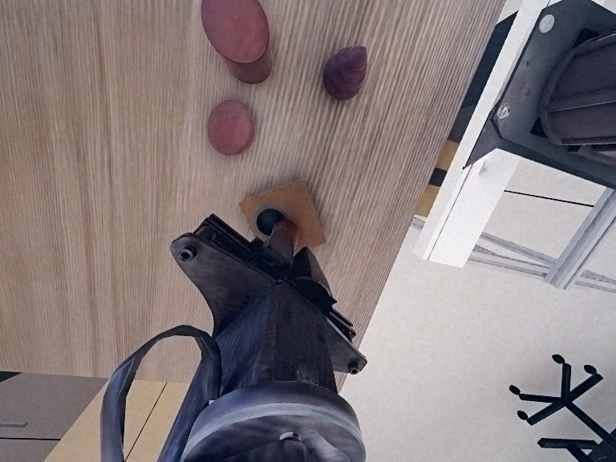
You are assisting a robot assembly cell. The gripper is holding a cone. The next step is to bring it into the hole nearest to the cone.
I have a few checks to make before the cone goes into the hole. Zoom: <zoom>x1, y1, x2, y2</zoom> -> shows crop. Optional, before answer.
<zoom>240, 170, 340, 270</zoom>
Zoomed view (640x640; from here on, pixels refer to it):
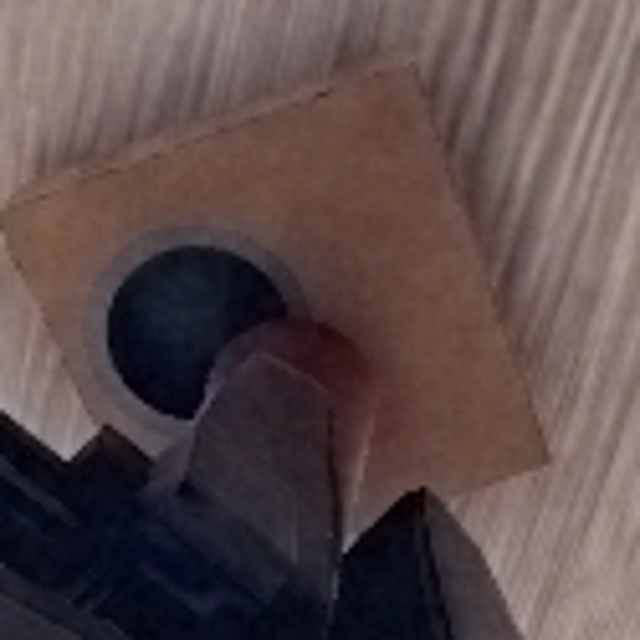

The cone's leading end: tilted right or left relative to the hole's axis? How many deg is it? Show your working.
Leading end at (292,398)
10 mm back along its center line: (293,422)
If it were straight, that would be at (292,423)
The difference has a component of 0.9 px right
At about 7.41 px/mm, that's 0.9 / 7.41 = 0.1 mm
Its back end leans asin(0.1 / 10) = 1° that way, so its leading end points left
Answer: Left, 1°

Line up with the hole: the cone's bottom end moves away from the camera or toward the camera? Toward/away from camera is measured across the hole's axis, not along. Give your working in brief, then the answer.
Leading end at (292,398), hole at (199,335)
Gap along the axis ≈ 0.4 mm
Pushed straight in, it lands at (292,397)
Its miss has a component of 53.4 px away from the camera
Scale that way ≈ 6.73 px/mm
Offset = 53.4 / 6.73 = 7.9 mm
Answer: Toward

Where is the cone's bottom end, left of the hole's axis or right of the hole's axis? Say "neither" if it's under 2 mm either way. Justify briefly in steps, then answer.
Leading end at (292,398), hole at (199,335)
Gap along the axis ≈ 0.4 mm
Pushed straight in, it lands at (292,397)
Its miss has a component of 98.2 px right
Scale that way ≈ 7.15 px/mm
Offset = 98.2 / 7.15 = 13.7 mm
Answer: Right
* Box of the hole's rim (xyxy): [106, 246, 290, 420]
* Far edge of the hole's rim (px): (192,420)
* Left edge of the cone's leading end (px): (206,391)
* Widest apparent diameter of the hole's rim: 185 px
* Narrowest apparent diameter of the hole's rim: 173 px
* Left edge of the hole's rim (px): (106,326)
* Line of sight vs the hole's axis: 17°
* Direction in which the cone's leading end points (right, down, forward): [-0.12, -0.31, 0.94]
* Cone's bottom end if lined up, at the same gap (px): (199,336)
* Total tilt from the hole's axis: 1°
